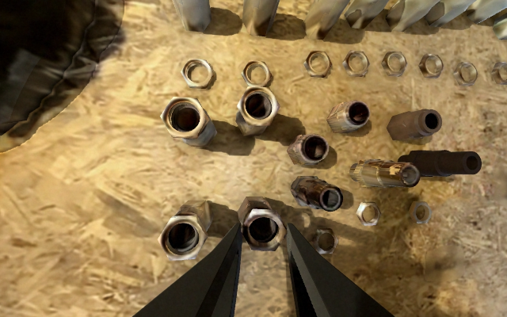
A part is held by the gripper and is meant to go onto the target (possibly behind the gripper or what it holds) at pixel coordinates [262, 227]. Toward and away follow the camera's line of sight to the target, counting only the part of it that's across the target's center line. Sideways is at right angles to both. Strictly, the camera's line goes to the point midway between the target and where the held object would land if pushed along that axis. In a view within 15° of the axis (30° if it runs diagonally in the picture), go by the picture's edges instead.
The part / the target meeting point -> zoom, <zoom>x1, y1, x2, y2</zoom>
<zoom>230, 170, 330, 270</zoom>
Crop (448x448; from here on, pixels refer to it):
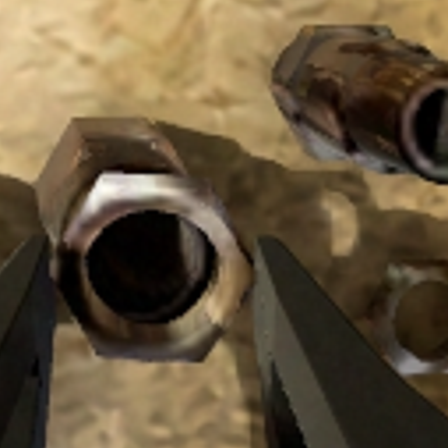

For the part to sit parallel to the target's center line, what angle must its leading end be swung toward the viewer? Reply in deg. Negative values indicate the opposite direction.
-3

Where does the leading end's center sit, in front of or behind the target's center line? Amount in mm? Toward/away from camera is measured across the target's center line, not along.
in front, 1.6 mm

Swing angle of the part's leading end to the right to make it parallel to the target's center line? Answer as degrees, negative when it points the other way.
-14

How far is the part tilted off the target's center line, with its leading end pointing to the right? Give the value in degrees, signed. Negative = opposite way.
+14

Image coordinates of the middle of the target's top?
(146, 256)

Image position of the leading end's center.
(152, 261)

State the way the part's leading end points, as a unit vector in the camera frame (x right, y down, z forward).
[0.06, -0.12, 0.99]

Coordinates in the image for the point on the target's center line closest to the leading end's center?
(155, 272)

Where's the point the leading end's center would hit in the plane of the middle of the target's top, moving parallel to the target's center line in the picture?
(144, 245)
